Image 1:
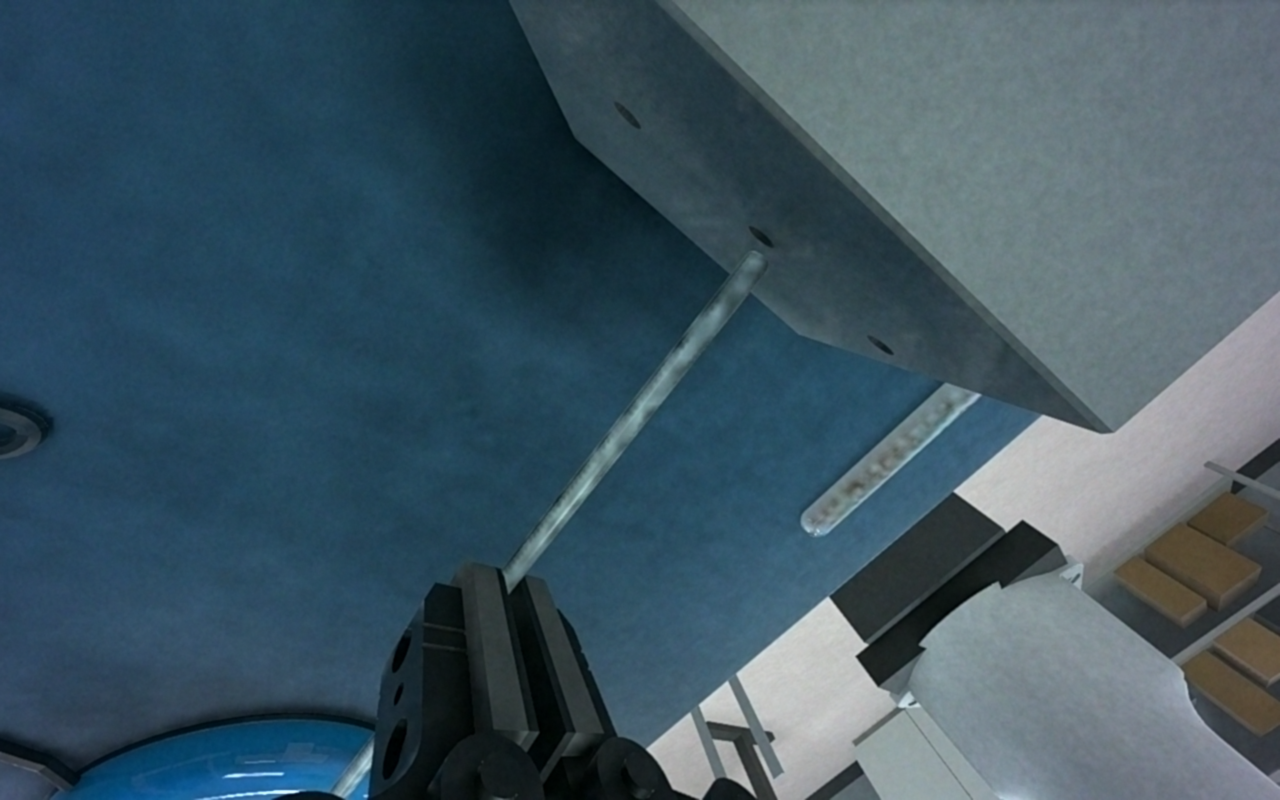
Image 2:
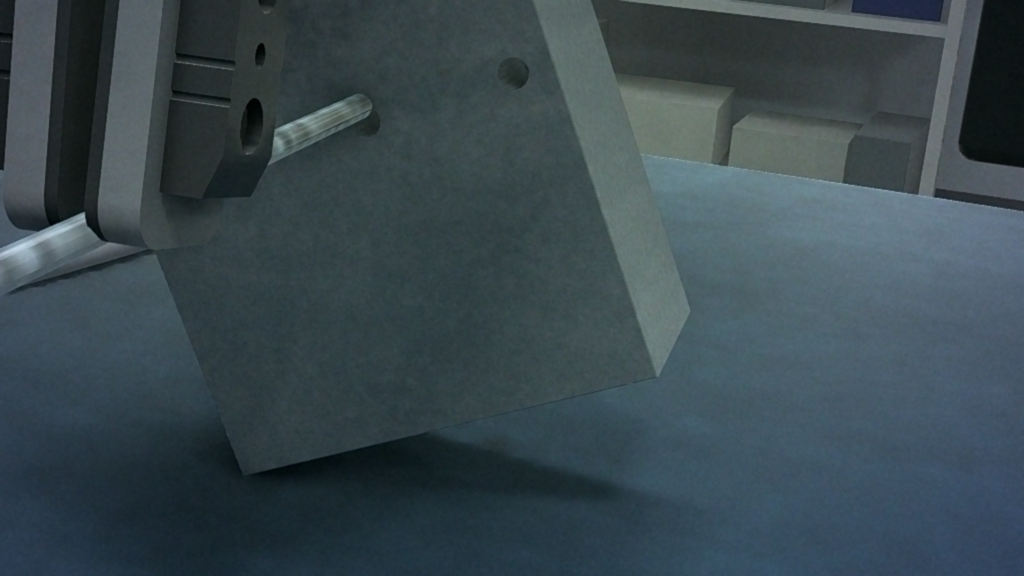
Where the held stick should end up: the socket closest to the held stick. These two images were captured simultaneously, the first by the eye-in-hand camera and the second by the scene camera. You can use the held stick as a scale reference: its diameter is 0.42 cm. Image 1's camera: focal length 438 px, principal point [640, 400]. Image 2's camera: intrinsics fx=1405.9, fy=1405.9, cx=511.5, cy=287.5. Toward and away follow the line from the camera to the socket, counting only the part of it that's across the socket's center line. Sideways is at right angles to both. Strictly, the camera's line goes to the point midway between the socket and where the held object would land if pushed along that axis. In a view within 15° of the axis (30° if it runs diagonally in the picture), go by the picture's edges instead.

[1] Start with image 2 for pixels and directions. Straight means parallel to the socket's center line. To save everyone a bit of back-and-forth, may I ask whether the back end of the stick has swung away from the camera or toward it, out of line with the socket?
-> Toward
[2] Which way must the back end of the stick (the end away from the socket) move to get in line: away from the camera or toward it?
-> Away from the camera
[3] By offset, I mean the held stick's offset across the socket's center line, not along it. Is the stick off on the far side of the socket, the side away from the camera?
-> No
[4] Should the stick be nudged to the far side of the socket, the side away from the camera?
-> Yes
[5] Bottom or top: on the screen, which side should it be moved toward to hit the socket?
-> bottom
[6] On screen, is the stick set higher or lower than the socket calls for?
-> higher
